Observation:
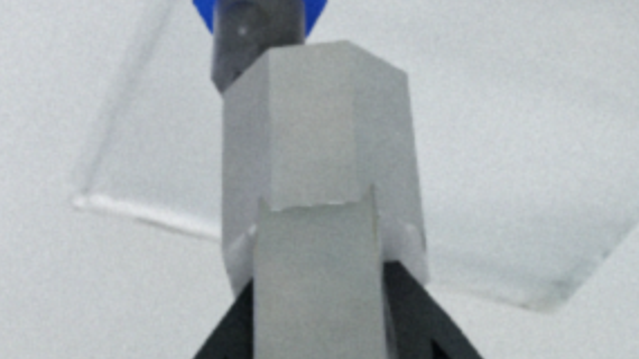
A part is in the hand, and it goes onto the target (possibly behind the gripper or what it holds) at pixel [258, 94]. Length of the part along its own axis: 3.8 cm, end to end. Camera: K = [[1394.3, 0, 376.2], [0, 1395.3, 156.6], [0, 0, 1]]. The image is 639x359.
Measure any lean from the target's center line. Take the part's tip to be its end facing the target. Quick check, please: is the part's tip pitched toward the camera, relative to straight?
Yes
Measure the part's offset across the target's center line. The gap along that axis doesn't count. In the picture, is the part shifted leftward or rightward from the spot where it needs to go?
It's shifted rightward.
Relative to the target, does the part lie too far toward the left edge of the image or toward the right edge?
It lies too far toward the right edge.
